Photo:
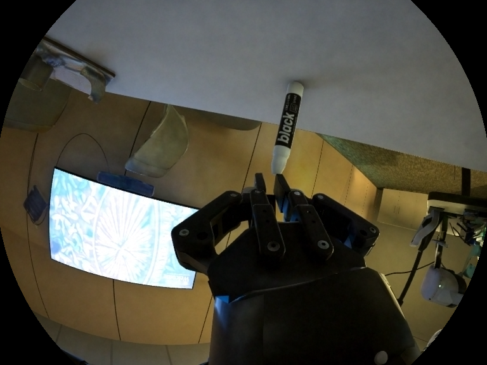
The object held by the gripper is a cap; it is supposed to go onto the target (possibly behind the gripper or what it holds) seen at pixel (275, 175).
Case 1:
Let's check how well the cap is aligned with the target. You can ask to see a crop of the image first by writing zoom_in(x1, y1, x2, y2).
zoom_in(230, 140, 330, 240)
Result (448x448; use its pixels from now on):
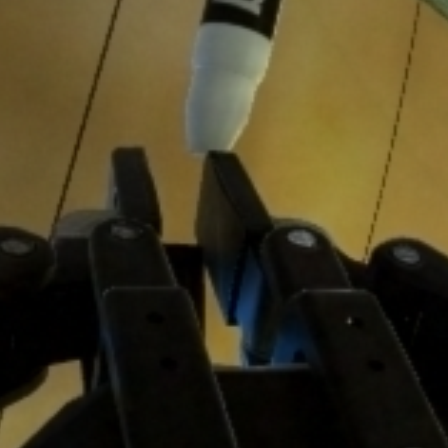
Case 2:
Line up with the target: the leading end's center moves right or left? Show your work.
Leading end at (169, 243), target at (205, 156)
Gap along the axis ≈ 20.7 mm
Pushed straight on, it lands at (193, 152)
Its miss has a component of 12.2 px left
Scale that way ≈ 4.53 px/mm
Offset = 12.2 / 4.53 = 2.7 mm
=> Right
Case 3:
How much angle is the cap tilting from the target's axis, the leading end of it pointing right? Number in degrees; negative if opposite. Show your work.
Leading end at (169, 243)
10 mm back along its center line: (166, 289)
If it were straight, that would be at (156, 287)
The difference has a component of 9.5 px right
At about 4.58 px/mm, that's 9.5 / 4.58 = 2.1 mm
Its rear end leans asin(2.1 / 10) = 12° that way, so its leading end points left
=> -12
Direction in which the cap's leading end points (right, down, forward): [0.06, -1.00, 0.04]
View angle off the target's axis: 82 deg
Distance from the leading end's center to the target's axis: 3.1 mm
